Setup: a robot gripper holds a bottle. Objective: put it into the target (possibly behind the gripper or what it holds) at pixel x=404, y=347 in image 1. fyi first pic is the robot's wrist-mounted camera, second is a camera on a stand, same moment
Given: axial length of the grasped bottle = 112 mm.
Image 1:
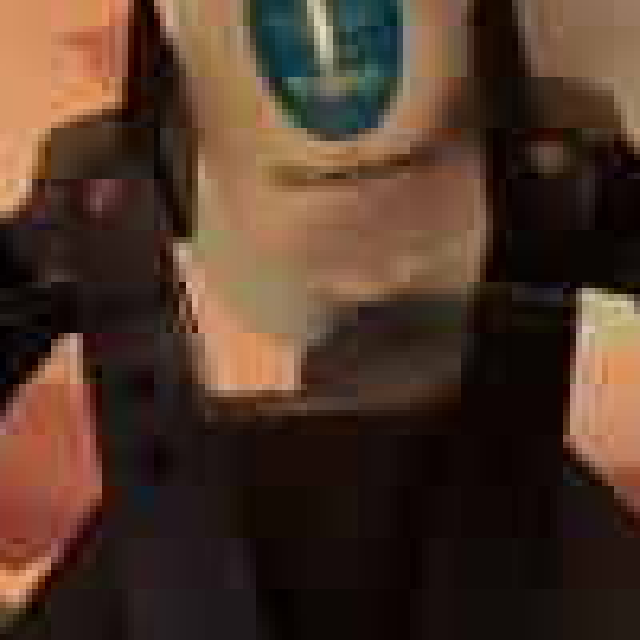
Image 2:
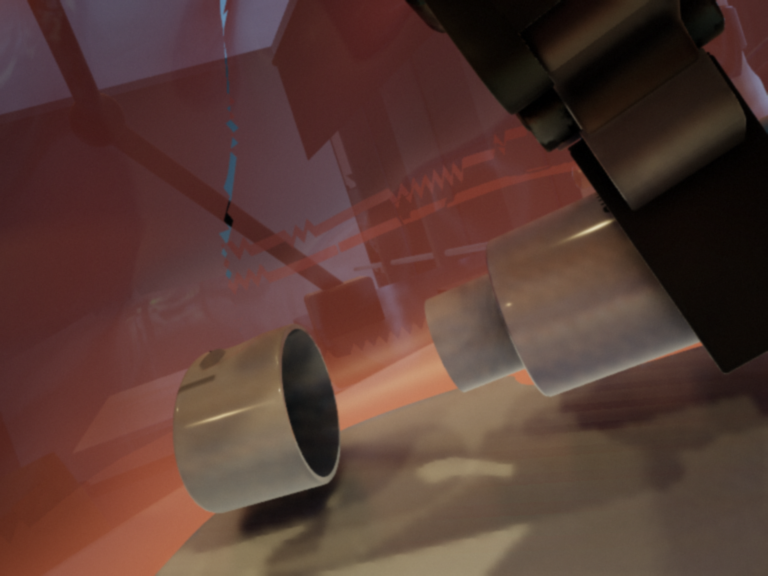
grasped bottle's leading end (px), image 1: (365, 260)
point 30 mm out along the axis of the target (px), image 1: (361, 238)
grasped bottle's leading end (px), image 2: (446, 345)
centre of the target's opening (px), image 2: (313, 398)
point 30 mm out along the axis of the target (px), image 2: (469, 349)
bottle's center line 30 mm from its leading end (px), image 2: (605, 279)
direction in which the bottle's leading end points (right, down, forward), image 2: [-0.89, 0.39, 0.25]
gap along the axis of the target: 0.0262 m
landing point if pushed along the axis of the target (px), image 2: (309, 387)
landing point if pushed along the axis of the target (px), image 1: (404, 355)
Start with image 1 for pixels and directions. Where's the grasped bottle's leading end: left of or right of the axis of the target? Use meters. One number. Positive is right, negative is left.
-0.0007
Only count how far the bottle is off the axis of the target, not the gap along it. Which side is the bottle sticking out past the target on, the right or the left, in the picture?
left
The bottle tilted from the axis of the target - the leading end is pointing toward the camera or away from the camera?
away
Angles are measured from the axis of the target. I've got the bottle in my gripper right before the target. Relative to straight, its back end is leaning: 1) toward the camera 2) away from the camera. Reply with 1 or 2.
1
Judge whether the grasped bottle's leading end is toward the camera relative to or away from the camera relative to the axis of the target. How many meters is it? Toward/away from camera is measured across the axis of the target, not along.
toward, 0.0019 m
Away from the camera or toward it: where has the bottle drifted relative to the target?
Toward it
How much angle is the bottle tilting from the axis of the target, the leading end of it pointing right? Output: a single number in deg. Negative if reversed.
-7.6
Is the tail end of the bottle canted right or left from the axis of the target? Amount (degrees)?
right, 7.6°
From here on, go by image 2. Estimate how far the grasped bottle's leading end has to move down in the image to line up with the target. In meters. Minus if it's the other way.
0.0020
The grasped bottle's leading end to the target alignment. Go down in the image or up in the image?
down
